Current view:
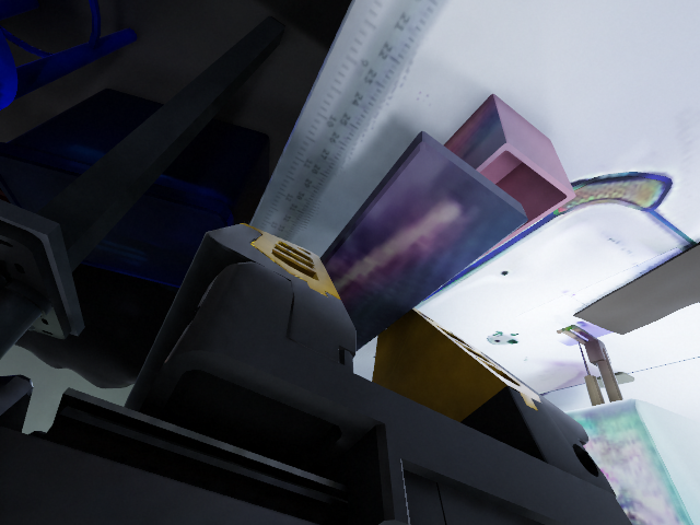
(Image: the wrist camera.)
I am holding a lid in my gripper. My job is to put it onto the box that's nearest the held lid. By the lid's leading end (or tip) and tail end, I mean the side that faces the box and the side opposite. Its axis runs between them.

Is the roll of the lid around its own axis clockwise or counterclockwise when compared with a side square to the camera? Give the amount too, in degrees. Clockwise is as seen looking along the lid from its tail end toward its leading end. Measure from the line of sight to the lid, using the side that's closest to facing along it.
Clockwise, 28°

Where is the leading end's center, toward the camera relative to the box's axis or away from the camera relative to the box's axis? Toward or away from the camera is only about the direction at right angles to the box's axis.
Toward

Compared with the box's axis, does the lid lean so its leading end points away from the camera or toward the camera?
Away

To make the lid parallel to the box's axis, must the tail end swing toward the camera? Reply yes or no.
No

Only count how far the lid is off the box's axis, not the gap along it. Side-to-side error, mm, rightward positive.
-25.2 mm

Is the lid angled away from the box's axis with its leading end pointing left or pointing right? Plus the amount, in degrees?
Left, 1°

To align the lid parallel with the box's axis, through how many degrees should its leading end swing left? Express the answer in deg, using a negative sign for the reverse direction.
-1

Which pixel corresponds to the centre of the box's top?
[439, 248]

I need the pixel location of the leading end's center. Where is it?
[372, 272]

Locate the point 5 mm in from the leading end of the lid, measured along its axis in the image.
[370, 281]

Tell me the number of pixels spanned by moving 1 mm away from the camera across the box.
1.7

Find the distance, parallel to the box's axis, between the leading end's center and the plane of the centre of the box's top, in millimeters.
23.5 mm

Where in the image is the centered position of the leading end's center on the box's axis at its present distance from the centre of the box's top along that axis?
[441, 294]

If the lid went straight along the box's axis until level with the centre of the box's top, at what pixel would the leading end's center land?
[378, 227]
